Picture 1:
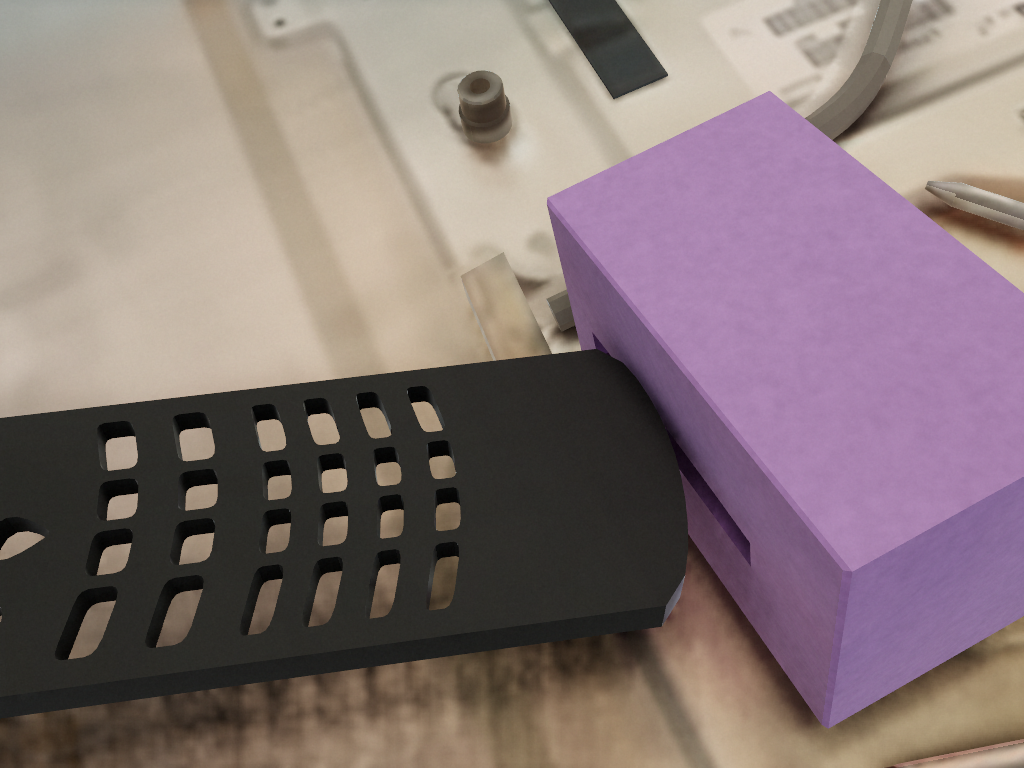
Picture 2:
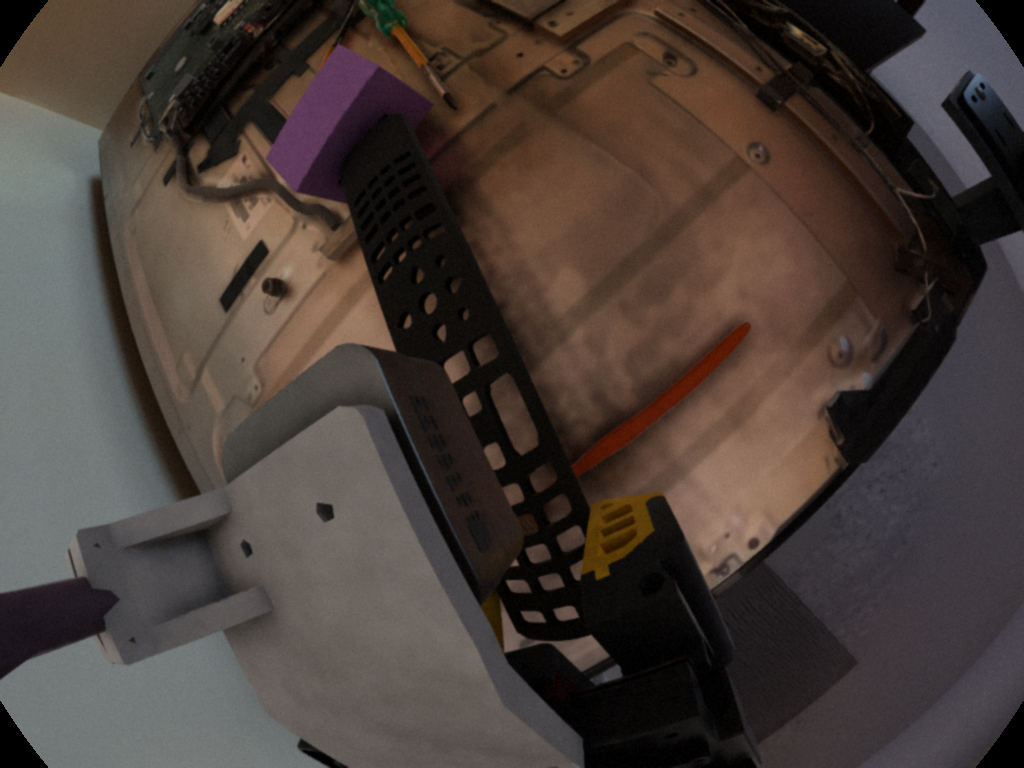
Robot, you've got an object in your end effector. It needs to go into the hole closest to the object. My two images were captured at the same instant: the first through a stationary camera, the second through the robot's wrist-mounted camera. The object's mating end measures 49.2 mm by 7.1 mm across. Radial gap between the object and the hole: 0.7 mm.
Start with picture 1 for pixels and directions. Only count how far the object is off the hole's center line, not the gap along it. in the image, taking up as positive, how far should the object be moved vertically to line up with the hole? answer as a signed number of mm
+4.7 mm
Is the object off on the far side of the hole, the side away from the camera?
No
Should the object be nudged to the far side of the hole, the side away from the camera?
Yes
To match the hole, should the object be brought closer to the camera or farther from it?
Farther
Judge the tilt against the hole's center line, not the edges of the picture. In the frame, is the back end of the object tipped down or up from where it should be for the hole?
up
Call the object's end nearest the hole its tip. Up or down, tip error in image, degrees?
Down 20°
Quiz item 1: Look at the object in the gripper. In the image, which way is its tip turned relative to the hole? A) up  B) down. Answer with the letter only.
B
